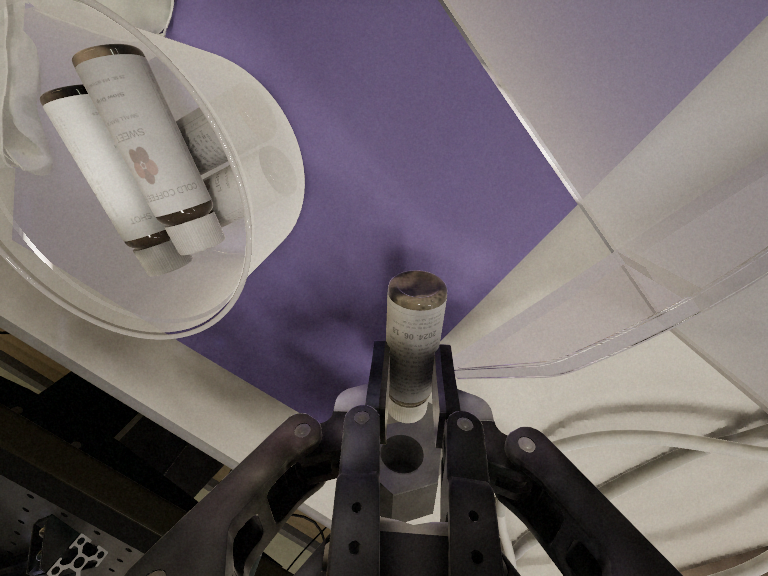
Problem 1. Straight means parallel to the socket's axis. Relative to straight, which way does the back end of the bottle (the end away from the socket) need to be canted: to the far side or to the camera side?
Far side
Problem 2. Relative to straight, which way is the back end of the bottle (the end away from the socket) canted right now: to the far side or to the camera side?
Camera side
